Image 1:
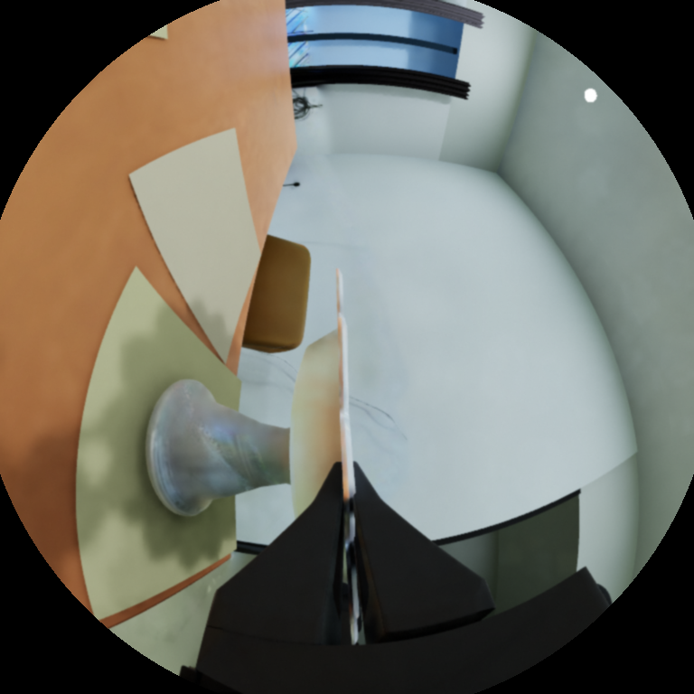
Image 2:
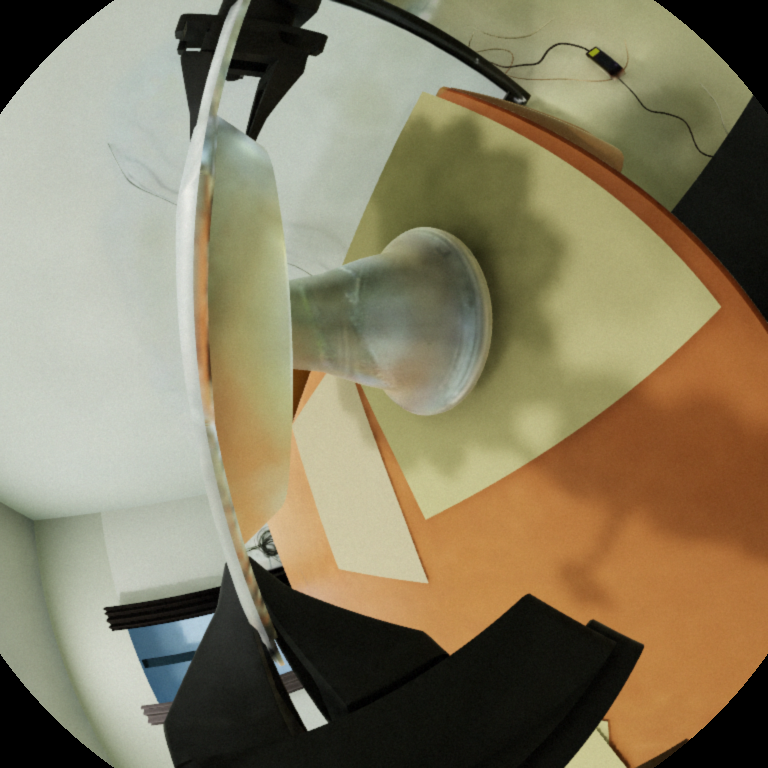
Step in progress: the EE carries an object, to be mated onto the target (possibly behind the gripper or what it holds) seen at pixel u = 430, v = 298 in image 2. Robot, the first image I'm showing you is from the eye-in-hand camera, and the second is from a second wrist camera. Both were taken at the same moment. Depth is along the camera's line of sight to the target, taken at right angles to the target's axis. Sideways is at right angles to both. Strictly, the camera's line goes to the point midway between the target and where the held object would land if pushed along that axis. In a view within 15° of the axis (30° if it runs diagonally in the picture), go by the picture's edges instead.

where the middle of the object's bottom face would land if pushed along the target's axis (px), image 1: (180, 446)
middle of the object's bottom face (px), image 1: (189, 448)

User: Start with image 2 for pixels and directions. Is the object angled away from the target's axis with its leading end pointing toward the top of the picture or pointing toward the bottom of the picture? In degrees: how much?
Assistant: 0°
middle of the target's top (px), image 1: (186, 459)

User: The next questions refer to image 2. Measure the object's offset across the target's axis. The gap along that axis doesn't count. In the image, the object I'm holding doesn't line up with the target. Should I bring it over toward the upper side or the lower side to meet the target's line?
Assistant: upper

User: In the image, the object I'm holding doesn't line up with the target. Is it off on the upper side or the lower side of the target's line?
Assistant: lower
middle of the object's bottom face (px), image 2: (418, 321)
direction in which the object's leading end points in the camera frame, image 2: [0.83, -0.12, 0.54]
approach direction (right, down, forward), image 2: [0.82, -0.13, 0.55]
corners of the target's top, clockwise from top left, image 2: (422, 90), (722, 307), (425, 520), (324, 307)
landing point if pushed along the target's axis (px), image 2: (430, 321)
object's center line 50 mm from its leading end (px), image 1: (231, 452)
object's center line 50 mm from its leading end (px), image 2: (361, 321)

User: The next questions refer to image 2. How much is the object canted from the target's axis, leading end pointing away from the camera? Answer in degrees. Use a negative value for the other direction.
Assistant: -1

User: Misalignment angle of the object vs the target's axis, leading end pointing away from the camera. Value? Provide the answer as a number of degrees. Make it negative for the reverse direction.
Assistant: -1
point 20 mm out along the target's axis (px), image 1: (201, 462)
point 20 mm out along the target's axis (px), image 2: (410, 297)

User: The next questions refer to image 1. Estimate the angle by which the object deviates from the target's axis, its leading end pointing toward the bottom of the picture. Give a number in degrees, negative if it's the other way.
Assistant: 0

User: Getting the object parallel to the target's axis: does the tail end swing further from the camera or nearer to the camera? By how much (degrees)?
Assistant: nearer, 1°
